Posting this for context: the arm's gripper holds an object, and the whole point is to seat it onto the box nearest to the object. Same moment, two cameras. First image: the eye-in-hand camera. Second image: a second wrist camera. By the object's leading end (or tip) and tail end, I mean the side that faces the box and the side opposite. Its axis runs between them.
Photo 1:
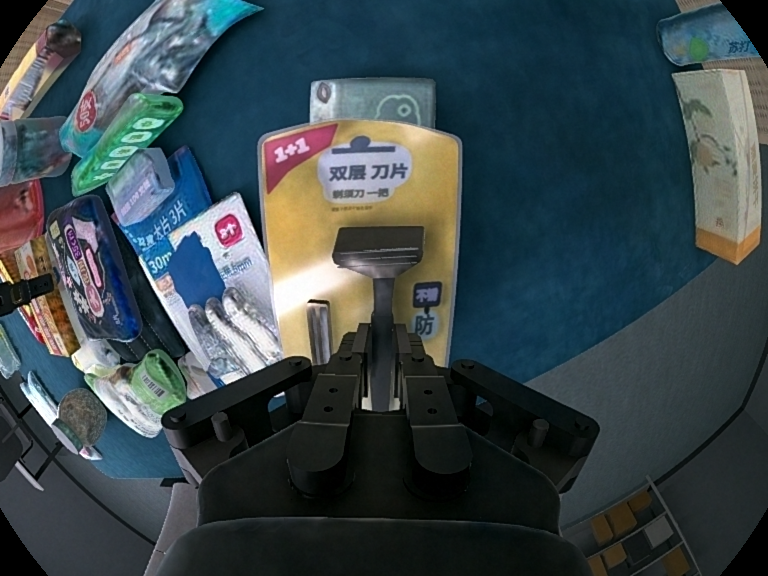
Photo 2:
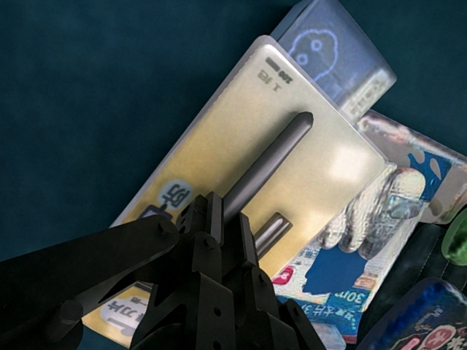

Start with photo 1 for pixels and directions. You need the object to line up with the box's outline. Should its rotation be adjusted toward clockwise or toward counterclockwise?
It should be adjusted toward clockwise.

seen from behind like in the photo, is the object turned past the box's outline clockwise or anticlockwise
anticlockwise

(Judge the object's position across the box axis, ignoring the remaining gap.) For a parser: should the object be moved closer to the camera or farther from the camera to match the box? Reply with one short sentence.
It should be moved farther from the camera.

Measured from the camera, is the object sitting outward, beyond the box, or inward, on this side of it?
Inward

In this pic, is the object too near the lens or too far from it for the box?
Too near
